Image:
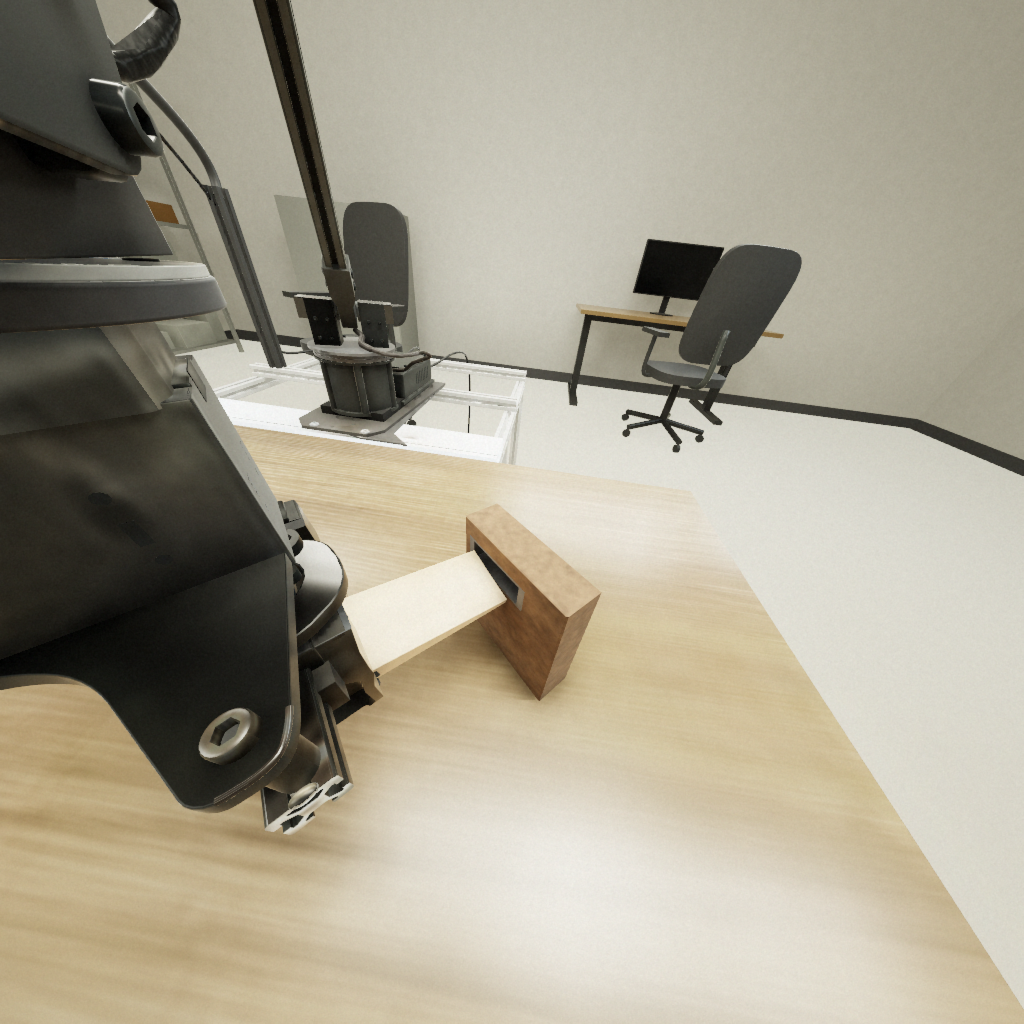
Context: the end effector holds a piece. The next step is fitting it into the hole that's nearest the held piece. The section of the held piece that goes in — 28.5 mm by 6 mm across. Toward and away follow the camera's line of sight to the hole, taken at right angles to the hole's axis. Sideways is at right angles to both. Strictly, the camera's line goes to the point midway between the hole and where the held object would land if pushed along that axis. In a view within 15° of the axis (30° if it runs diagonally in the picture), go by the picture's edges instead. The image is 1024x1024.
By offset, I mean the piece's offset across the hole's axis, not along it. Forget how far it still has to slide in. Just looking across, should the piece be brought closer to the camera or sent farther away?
closer
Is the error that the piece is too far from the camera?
Yes
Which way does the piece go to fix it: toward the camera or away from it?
Toward the camera, 4.8 mm.
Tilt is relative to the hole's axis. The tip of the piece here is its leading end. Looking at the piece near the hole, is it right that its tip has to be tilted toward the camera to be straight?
Yes
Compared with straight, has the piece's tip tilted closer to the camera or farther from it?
Farther from the camera.
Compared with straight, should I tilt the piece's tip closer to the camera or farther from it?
Closer to the camera.
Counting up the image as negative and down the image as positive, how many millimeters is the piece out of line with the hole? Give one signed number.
+0.7 mm
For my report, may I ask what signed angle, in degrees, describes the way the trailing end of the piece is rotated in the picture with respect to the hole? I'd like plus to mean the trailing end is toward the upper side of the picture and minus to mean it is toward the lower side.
+2°
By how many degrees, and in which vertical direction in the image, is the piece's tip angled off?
2° down
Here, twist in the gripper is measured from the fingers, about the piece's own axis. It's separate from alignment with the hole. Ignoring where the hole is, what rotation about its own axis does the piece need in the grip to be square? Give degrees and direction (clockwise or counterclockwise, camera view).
16° counterclockwise
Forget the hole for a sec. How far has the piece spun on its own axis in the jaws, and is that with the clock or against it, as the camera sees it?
16 degrees with the clock
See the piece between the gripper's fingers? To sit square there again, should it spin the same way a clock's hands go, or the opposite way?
It should spin the opposite way to a clock's hands, by 16°.
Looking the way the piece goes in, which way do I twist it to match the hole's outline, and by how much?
Counterclockwise, 16°
